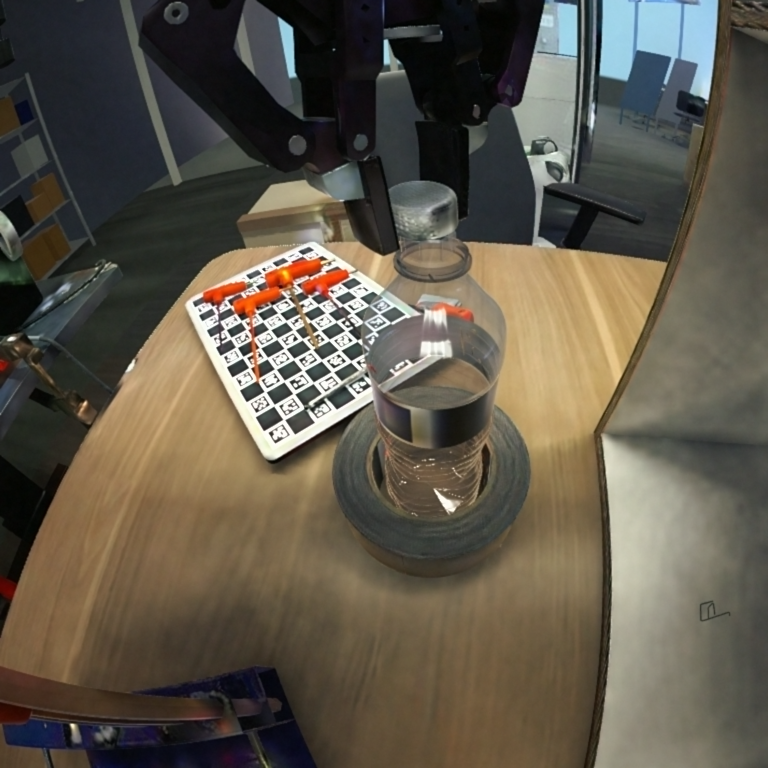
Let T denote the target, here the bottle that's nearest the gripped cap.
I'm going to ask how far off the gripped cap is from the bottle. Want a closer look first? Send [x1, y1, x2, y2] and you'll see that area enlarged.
[360, 160, 490, 290]
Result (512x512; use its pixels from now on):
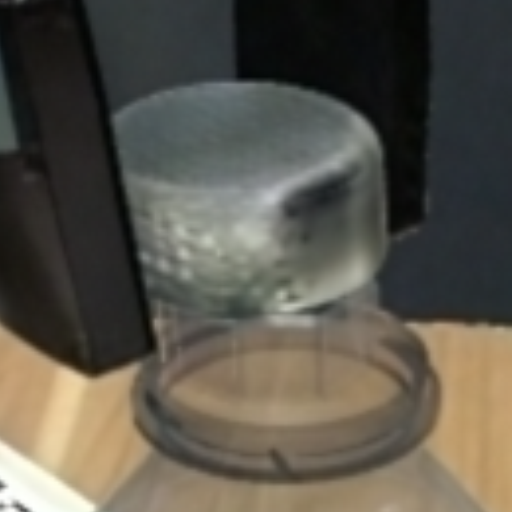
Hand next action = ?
Tilt the gripped cap's back end 4.2 degrees farther from the camera, pivoting on its bottom. Shift the gripped cap 3 mm closer to the camera. Then slide it straight on.
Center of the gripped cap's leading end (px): (245, 241)
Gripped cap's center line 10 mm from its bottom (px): (240, 147)
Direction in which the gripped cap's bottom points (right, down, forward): [0.10, 0.60, 0.79]
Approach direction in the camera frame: [0.10, 0.66, 0.75]
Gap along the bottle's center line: 2 mm
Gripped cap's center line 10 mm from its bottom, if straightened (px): (240, 144)
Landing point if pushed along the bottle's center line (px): (246, 263)
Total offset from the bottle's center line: 3 mm
